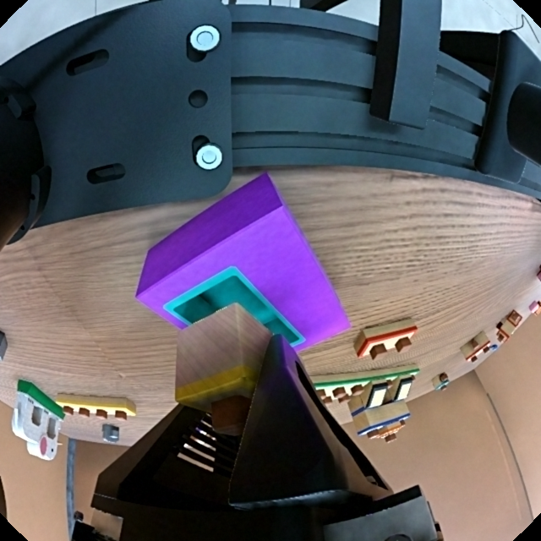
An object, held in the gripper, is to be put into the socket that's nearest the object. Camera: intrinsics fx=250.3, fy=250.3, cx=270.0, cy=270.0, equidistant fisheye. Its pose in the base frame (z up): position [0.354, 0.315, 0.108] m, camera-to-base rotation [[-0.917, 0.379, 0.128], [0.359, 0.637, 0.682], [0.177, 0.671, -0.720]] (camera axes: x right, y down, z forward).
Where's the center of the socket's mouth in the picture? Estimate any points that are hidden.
[243, 327]
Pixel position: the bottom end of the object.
[248, 347]
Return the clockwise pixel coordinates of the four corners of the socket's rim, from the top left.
[171, 309], [234, 274], [300, 339], [249, 360]
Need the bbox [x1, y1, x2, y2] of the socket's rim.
[171, 274, 300, 360]
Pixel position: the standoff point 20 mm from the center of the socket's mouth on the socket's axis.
[248, 361]
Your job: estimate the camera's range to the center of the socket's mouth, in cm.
13.1 cm
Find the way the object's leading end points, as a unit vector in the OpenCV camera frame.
[-0.17, -0.66, 0.73]
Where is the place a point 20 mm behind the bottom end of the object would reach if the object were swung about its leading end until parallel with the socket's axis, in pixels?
[254, 385]
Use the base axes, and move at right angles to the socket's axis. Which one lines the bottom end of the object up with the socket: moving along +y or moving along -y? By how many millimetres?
+y, 2 mm
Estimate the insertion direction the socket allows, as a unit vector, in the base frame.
[0.00, 0.00, -1.00]
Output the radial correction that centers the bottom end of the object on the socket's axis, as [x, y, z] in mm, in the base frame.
[1.5, 1.9, 0.0]
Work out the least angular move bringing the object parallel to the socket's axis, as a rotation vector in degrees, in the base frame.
[-1, 0, 0]
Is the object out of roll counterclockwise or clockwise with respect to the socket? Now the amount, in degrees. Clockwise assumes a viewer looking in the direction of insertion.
counterclockwise, 1°
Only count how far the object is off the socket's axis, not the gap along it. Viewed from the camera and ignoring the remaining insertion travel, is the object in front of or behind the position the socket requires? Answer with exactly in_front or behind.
in_front
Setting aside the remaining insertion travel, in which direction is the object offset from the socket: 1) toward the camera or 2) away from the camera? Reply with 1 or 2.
1
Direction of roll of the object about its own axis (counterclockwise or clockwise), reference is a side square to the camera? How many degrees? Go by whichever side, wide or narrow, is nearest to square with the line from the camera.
counterclockwise, 30°
